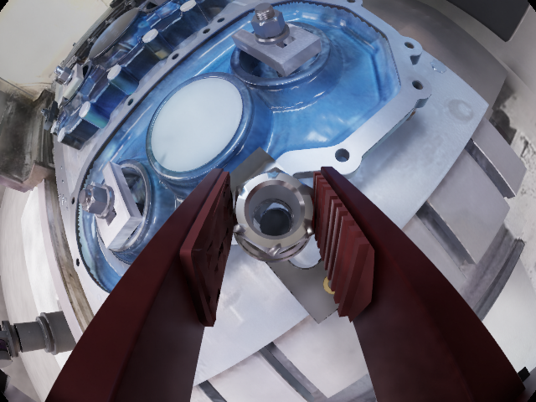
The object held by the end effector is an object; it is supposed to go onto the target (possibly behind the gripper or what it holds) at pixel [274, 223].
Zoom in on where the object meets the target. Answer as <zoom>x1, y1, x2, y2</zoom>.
<zoom>200, 140, 330, 270</zoom>
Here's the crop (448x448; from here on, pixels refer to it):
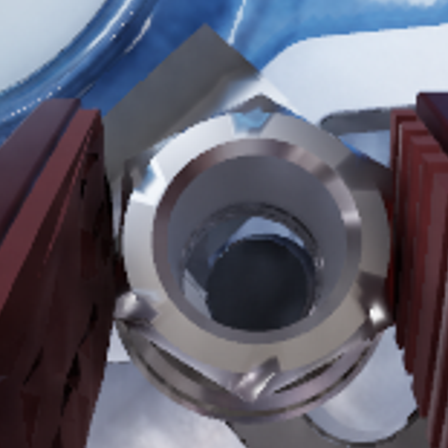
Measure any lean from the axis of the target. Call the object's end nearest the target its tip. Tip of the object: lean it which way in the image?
Right
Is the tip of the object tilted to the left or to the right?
The tip is tilted to the left.
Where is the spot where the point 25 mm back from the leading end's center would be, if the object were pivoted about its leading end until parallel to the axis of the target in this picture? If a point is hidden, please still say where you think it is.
(180, 250)
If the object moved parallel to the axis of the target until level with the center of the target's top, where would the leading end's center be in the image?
(261, 287)
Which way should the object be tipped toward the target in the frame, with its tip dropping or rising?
rising
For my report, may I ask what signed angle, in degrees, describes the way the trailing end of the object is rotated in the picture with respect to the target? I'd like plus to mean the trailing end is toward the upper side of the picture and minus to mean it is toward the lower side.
+2°
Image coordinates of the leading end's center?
(250, 282)
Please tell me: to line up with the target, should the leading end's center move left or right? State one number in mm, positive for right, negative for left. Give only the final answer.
-0.5
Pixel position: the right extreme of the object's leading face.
(389, 282)
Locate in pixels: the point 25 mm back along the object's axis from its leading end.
(257, 238)
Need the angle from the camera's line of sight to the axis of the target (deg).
14 degrees
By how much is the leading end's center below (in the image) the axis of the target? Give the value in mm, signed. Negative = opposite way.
-0.3
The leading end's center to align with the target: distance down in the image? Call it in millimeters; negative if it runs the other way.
+0.3
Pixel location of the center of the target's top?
(257, 289)
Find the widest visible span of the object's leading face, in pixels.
278 px
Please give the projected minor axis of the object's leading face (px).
273 px
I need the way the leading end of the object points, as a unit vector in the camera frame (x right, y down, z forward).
[0.00, 0.23, 0.97]
